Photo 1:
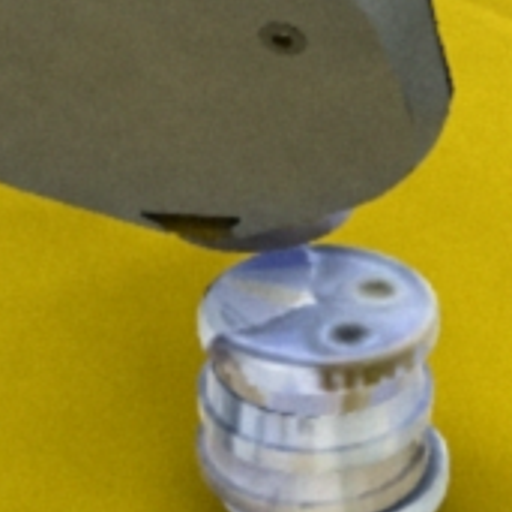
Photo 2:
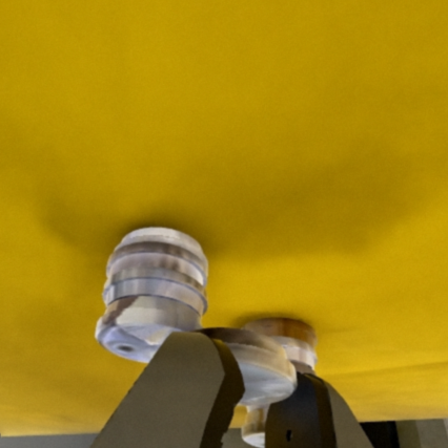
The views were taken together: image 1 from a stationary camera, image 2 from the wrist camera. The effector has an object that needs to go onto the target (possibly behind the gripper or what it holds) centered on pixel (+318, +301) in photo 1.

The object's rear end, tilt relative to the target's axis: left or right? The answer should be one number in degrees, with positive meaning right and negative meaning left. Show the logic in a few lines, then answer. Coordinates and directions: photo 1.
Leading end at (258, 200)
10 mm back along its center line: (253, 123)
If it were straight, that would be at (255, 123)
The difference has a component of 2.2 px left
At about 8.81 px/mm, that's 2.2 / 8.81 = 0.2 mm
Its rear end leans asin(0.2 / 10) = 1° that way, so its leading end points right
So: -1
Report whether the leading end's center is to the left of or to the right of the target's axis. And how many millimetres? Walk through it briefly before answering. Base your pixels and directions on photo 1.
Leading end at (258, 200), target at (318, 301)
Gap along the axis ≈ 2.7 mm
Pushed straight on, it lands at (259, 221)
Its miss has a component of 55.9 px left
Scale that way ≈ 8.91 px/mm
Offset = 55.9 / 8.91 = 6.3 mm
So: Left, 6.3 mm
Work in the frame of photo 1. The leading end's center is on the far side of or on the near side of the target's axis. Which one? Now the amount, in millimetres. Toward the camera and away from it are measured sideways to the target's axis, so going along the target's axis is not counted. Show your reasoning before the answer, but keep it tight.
Photo 1: leading end at (258, 200), target at (318, 301)
Photo 2: leading end at (227, 352), target at (149, 345)
Let g be the gap along the axis, d the offset away from photo 1's camera, and s the offset to the right in photo 1
s ≈ -6.3 mm
In photo 1 it looks 11.7 mm out along the axis: 0.84 g + 0.54 d + 0.01 s = 11.7
In photo 2 it looks 16.1 mm across the axis (right is positive): 0.98 d + 0.18 s = 16.1
Solving: g = 2.7 mm, d = 17.6 mm
So: Far side, 17.6 mm
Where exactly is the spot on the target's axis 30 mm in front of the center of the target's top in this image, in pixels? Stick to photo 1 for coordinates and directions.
(311, 46)
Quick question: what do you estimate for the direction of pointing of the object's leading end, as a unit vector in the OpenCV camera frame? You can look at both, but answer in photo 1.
[0.04, 0.90, 0.43]
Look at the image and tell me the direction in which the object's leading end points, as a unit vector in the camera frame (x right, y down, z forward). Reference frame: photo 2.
[0.12, -0.72, 0.68]
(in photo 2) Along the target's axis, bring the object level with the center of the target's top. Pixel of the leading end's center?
(227, 339)
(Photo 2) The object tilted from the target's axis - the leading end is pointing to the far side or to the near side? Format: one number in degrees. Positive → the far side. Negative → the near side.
1
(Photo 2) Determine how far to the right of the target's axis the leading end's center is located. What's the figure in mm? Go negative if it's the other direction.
16.9
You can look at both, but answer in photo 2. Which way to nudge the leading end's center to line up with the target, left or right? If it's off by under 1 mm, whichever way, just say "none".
Left
